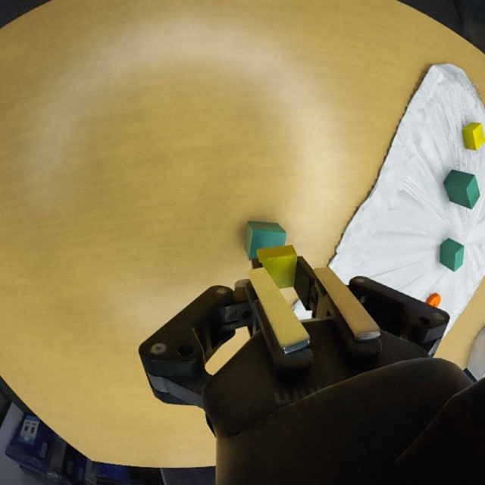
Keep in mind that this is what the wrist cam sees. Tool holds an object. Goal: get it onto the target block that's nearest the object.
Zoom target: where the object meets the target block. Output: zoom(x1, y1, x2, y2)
zoom(220, 210, 320, 310)
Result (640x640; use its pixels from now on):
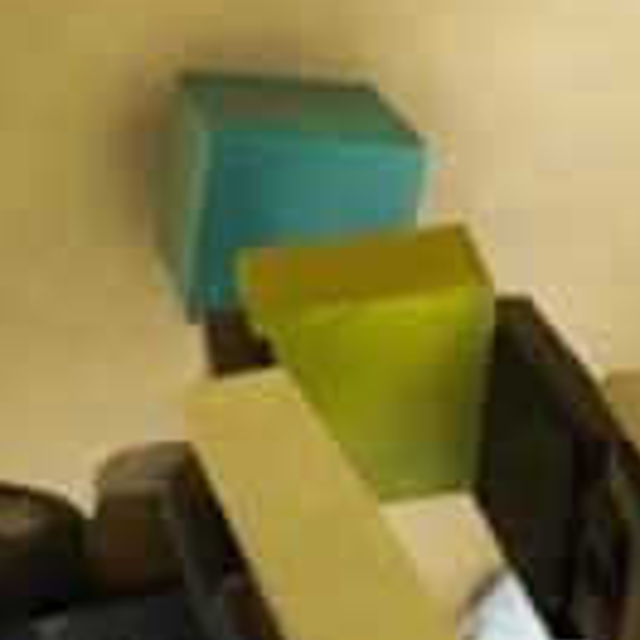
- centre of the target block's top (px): (308, 236)
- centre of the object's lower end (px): (359, 336)
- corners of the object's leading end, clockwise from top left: (235, 249), (466, 219), (472, 416), (257, 446)
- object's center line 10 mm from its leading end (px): (373, 383)
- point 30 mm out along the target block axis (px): (374, 339)
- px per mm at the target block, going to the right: 7.4
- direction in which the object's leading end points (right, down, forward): [-0.04, -0.43, 0.90]
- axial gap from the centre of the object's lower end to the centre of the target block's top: 30.8 mm
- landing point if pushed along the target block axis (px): (293, 231)

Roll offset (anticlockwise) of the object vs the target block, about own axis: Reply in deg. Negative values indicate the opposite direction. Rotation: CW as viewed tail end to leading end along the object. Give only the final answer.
14

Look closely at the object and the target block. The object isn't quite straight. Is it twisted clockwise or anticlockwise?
anticlockwise

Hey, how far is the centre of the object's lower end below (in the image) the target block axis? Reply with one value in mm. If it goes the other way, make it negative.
-0.9

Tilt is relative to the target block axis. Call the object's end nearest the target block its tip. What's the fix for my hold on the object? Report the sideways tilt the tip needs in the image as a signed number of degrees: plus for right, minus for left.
-7°

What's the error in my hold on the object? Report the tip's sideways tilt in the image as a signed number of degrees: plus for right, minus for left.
7°

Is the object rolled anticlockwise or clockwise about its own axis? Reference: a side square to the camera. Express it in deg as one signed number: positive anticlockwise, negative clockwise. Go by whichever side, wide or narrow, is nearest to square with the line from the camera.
-11
